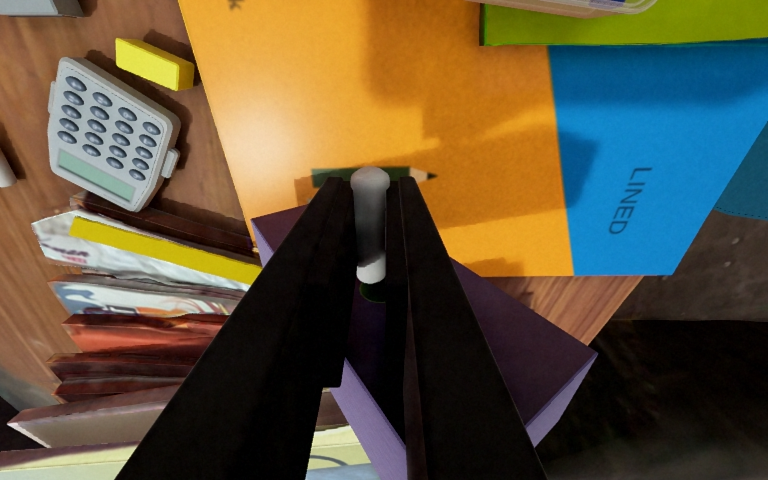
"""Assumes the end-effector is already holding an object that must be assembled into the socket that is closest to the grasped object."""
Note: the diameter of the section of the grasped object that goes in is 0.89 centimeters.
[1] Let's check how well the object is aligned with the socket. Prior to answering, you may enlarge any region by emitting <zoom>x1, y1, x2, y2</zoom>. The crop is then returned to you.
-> <zoom>300, 150, 470, 320</zoom>
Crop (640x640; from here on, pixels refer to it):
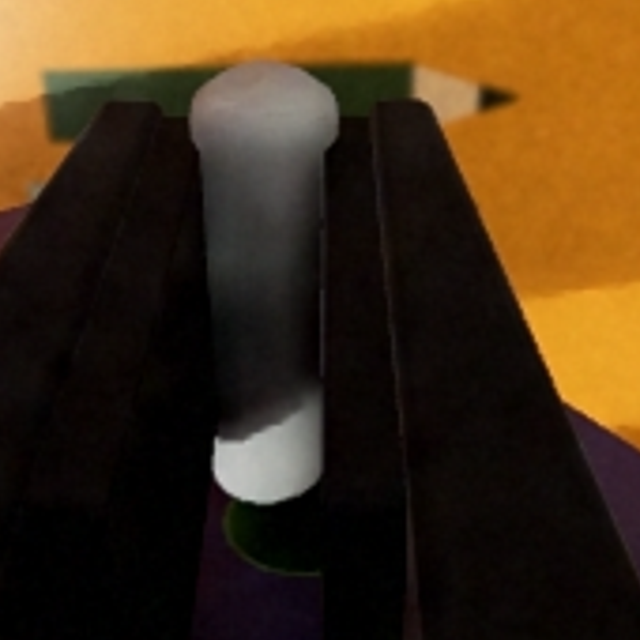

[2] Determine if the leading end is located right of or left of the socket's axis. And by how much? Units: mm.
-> left, 2.7 mm

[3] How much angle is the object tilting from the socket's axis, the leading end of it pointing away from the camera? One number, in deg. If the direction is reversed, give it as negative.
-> 1.5

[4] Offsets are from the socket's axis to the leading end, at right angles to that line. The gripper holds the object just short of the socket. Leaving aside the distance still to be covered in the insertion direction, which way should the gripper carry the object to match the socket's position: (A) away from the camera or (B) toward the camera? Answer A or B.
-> B

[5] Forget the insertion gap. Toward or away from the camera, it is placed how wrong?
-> Too far away from the camera

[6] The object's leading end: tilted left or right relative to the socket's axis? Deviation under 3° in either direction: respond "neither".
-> neither

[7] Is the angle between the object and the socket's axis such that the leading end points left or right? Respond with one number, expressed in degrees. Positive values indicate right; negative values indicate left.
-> -0.8

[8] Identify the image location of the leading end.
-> (268, 479)

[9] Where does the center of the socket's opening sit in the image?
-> (303, 519)

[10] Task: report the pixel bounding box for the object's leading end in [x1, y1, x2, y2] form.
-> [214, 445, 321, 516]

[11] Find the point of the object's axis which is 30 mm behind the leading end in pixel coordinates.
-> (265, 107)

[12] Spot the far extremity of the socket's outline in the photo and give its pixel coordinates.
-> (302, 472)

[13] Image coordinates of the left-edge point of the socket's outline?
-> (228, 521)

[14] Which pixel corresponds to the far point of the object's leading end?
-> (268, 445)

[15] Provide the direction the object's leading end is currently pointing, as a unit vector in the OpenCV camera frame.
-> [-0.02, 0.84, 0.55]

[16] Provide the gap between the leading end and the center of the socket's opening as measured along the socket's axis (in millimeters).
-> 2.8 mm

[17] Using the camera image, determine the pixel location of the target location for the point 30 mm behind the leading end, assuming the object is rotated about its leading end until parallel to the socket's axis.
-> (259, 103)

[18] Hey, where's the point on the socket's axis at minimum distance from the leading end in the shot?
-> (303, 491)

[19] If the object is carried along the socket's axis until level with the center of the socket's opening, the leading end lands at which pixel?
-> (268, 507)
